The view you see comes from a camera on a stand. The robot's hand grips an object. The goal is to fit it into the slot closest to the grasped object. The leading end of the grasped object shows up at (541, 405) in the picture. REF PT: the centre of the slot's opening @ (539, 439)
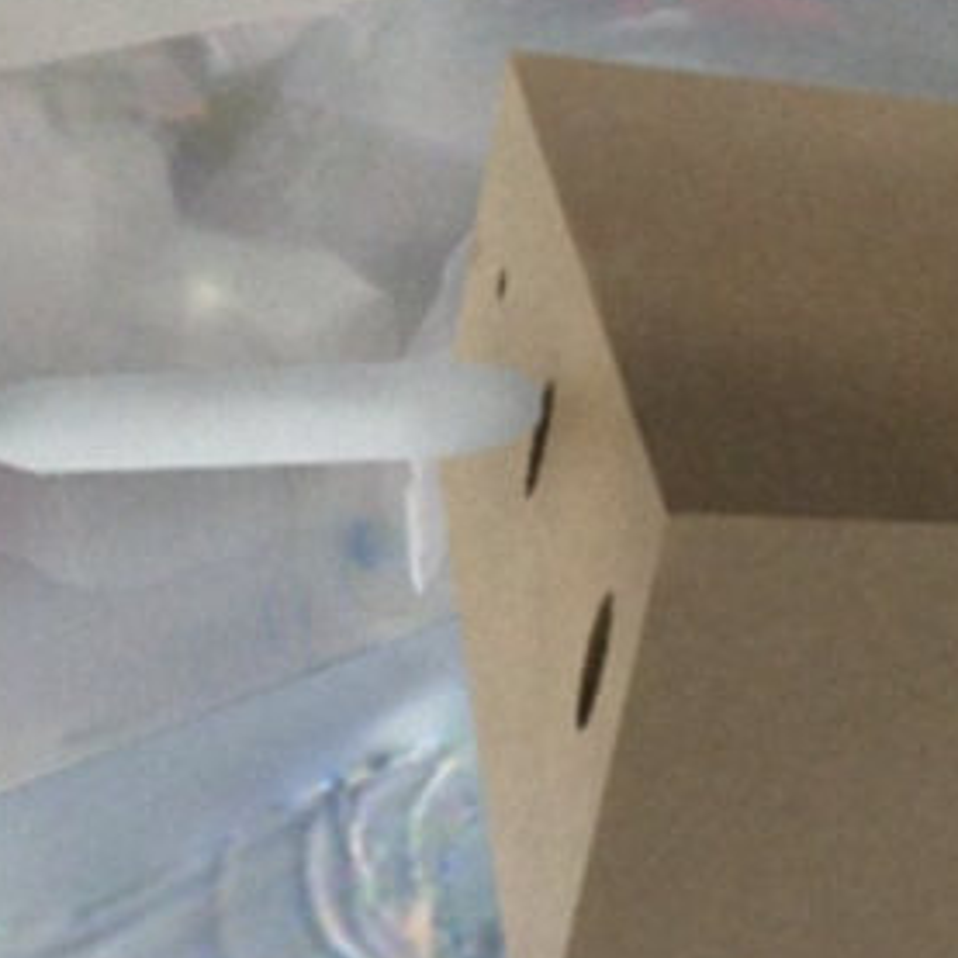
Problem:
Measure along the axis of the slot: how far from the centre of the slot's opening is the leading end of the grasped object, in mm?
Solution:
0 mm
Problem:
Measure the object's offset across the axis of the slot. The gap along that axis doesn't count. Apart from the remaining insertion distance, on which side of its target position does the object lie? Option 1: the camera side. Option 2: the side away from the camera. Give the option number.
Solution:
1
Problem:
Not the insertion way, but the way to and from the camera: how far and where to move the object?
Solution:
2 mm farther from the camera
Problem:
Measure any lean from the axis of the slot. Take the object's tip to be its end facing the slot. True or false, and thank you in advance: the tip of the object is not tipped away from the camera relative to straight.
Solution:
True
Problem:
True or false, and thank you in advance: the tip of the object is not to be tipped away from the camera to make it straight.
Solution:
False
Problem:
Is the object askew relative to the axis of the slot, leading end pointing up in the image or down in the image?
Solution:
Up
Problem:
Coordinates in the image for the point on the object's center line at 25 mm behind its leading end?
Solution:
(138, 421)
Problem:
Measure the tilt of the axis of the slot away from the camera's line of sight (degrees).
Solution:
77.8 degrees
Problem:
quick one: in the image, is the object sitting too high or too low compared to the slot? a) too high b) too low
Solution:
a
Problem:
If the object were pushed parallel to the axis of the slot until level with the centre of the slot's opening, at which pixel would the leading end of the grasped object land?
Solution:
(548, 405)
